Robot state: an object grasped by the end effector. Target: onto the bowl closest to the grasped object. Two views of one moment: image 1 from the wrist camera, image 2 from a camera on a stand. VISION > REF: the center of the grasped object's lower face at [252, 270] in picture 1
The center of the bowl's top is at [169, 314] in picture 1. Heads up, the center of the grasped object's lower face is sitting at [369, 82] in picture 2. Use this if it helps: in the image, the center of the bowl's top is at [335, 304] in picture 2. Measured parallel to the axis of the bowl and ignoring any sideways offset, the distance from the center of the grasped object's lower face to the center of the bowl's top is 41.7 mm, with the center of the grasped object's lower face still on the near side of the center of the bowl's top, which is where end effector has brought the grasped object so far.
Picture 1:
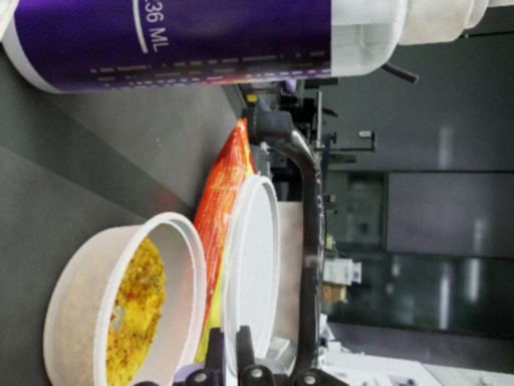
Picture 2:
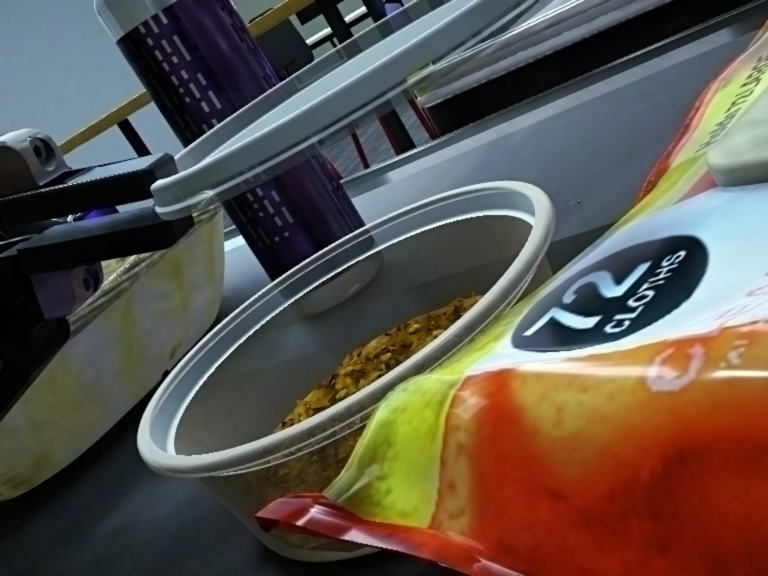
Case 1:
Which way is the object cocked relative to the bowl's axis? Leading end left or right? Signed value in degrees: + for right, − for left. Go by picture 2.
1
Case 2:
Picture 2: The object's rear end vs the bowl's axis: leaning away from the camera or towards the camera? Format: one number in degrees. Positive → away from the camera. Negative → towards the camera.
0
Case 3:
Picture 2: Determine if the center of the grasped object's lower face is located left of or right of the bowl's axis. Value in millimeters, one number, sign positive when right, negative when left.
36
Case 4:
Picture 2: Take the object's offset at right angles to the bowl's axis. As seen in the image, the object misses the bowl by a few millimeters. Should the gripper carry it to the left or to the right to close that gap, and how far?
To the left, 36 mm
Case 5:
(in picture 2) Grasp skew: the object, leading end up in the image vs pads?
No
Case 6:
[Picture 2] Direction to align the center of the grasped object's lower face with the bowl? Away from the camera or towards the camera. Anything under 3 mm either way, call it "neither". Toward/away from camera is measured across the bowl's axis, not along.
Towards
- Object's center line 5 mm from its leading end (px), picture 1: [259, 270]
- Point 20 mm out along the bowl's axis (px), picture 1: [201, 317]
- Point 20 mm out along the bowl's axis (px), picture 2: [293, 239]
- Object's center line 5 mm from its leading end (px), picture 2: [358, 64]
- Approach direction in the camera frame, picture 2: [0.50, 0.81, 0.31]
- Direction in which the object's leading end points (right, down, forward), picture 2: [0.50, 0.81, 0.31]
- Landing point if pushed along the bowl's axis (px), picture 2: [447, 222]
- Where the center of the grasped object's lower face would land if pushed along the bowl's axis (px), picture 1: [191, 265]
